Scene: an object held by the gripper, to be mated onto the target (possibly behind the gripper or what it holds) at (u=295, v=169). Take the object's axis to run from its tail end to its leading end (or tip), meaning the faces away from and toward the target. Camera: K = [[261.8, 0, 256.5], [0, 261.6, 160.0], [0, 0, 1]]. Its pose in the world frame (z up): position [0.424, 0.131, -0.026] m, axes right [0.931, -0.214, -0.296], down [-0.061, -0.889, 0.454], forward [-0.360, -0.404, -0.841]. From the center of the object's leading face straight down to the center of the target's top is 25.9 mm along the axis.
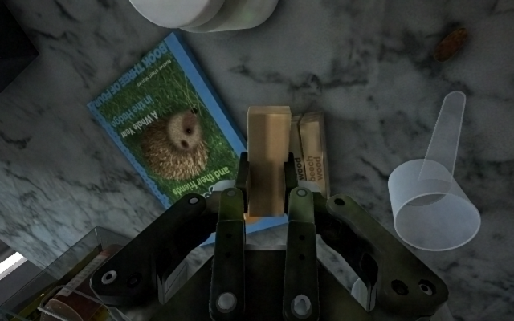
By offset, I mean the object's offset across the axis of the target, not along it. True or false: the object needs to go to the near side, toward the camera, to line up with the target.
False

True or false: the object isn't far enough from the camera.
True

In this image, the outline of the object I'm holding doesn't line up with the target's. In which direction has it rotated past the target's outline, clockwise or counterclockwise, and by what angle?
Clockwise, 13°.

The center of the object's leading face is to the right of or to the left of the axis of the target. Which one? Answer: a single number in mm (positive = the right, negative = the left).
-21.3

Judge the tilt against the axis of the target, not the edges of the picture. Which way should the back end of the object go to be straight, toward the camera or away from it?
Away from the camera, by 5°.

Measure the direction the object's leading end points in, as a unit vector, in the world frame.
[-0.25, 0.05, -0.97]

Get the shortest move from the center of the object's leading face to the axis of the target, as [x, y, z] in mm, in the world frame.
[11.1, -22.7, 0.0]
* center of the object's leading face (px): (267, 159)
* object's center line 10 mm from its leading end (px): (267, 166)
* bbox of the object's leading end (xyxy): [248, 105, 289, 204]
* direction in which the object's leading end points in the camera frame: [0.04, -0.47, 0.88]
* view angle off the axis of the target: 31°
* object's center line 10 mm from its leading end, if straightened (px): (263, 166)
